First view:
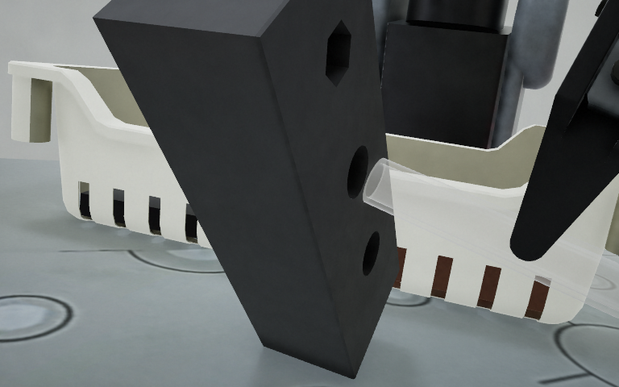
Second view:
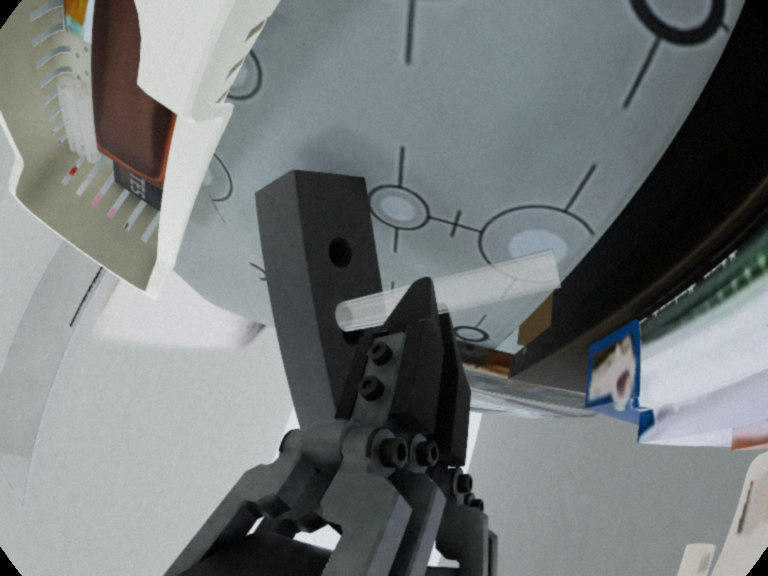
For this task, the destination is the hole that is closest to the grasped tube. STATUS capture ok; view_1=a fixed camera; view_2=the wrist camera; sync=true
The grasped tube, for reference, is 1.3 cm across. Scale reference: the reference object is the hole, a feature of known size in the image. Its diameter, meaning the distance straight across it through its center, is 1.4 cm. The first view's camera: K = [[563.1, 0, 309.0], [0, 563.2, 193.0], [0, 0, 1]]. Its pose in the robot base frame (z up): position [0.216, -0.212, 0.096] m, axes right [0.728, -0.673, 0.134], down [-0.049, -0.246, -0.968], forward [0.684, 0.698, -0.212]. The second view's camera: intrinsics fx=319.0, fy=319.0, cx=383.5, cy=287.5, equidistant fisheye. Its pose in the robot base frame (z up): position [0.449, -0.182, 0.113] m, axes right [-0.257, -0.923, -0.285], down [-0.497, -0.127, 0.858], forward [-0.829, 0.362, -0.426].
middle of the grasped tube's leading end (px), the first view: (374,180)
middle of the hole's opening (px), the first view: (358,172)
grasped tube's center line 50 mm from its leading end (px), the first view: (562,262)
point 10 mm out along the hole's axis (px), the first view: (395,180)
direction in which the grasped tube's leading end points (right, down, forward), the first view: [-0.84, -0.40, 0.37]
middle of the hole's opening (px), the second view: (353,330)
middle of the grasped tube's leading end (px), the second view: (345,316)
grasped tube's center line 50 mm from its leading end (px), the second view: (451,292)
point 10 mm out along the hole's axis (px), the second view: (369,331)
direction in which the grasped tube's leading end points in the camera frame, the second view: [-0.82, 0.22, 0.53]
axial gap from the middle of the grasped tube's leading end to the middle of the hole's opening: 1.8 mm
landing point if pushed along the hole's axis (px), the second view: (342,316)
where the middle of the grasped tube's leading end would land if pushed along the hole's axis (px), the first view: (368,178)
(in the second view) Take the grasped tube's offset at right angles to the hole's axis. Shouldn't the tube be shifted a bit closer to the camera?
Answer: No
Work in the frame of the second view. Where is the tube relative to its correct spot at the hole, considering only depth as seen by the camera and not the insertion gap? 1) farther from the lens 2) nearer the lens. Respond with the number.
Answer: 2
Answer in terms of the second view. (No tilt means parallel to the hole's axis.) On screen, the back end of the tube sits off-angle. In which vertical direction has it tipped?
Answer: Up
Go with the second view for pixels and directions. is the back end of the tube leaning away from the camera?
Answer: yes
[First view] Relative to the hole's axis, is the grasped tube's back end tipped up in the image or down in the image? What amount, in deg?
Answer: down, 11°
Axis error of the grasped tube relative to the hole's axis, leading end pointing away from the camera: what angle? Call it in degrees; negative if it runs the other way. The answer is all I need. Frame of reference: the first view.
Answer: -1
